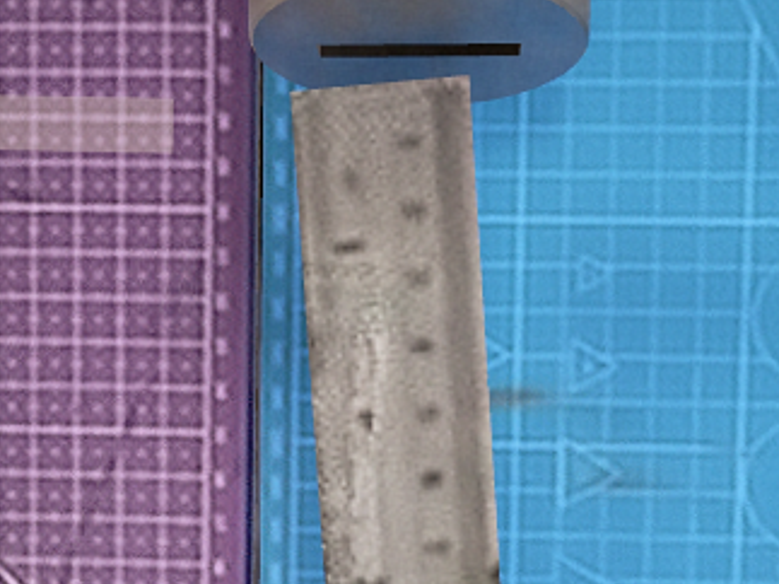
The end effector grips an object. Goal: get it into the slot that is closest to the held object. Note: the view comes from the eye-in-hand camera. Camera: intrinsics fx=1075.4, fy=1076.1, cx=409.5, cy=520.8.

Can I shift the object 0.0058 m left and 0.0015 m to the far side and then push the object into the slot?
Not yet. That move goes the wrong way. Swing the object's tail end 4° left, pivoting on its leading end. Move the object 0.0058 m right and 0.0015 m to the far side. Then guide it straight in.
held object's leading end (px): (379, 84)
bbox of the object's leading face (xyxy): [290, 75, 469, 94]
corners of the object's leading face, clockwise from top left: (290, 91), (468, 75), (469, 78), (291, 94)
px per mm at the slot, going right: 6.8
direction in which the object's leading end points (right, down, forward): [-0.07, -1.00, -0.05]
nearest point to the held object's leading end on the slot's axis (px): (418, 89)
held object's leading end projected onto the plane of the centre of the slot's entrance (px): (379, 45)
